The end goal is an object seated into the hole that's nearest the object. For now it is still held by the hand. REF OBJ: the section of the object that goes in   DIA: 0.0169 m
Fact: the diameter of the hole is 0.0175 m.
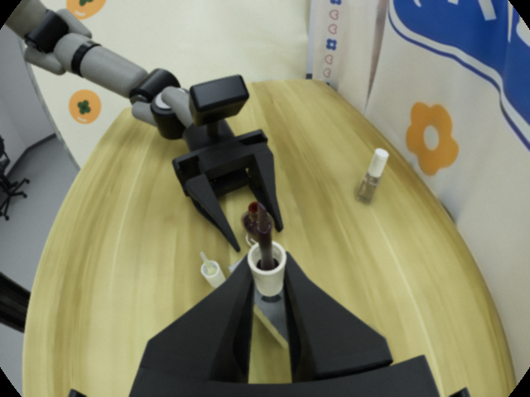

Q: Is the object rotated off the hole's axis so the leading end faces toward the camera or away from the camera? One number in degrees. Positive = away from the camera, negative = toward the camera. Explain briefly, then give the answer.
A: If it were straight, the object would be seen about 19° from end-on
It's seen about 17° from end-on
Its top leans 19 - 17 = 2° toward the camera, so its leading end points away from the camera
Answer: 2
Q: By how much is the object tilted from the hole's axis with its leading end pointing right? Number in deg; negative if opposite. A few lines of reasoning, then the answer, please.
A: Leading end at (269, 284)
50 mm back along its center line: (265, 247)
If it were straight, that would be at (268, 244)
The difference has a component of 2.4 px left
At about 2.5 px/mm, that's 2.4 / 2.5 = 1.0 mm
Its top leans asin(1.0 / 50) = 1° that way, so its leading end points right
Answer: 1
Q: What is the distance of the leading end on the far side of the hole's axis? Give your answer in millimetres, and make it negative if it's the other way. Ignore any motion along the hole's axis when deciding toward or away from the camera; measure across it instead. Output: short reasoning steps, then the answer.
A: Leading end at (269, 284), hole at (271, 289)
Gap along the axis ≈ 6.0 mm
Pushed straight in, it lands at (269, 287)
Its miss has a component of 2.7 px away from the camera
Scale that way ≈ 1.48 px/mm
Offset = 2.7 / 1.48 = 1.8 mm
Answer: 1.8
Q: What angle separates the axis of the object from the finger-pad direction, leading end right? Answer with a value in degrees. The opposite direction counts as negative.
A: 1
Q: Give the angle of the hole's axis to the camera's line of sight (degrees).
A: 17
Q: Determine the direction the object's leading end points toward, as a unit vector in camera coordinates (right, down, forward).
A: [0.05, 0.64, 0.76]
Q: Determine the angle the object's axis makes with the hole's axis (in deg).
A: 2
